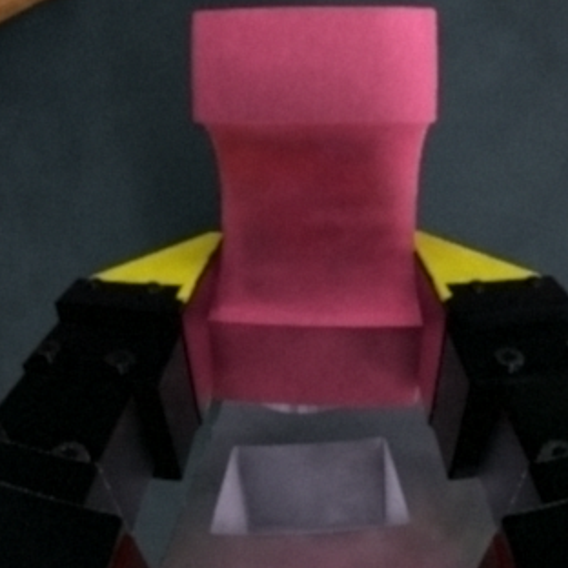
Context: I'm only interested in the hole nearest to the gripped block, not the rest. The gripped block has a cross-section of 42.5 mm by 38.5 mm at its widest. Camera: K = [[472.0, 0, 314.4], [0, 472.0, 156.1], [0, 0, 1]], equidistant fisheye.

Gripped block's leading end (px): x=317, y=358
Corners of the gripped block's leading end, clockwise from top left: x=246, y=319, x=397, y=322, x=416, y=405, x=212, y=399
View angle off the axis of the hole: 53 degrees
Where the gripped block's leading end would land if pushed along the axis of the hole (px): x=327, y=476
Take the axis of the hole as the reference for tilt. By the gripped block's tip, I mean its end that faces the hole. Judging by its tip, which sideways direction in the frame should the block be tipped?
Right
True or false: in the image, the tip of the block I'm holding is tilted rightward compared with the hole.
False
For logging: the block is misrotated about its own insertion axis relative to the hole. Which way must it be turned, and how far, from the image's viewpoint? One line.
counterclockwise 4 degrees
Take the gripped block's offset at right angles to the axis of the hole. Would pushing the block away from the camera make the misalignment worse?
Yes
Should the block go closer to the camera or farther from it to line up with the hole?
Closer
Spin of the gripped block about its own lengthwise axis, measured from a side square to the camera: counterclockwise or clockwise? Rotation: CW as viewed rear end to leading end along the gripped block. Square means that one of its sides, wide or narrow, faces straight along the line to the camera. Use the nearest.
Clockwise
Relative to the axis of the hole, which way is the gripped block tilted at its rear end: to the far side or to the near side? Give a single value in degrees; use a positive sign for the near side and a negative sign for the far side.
11
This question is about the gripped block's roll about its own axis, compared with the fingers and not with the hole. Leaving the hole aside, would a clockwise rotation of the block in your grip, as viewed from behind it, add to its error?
Yes
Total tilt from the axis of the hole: 11 degrees
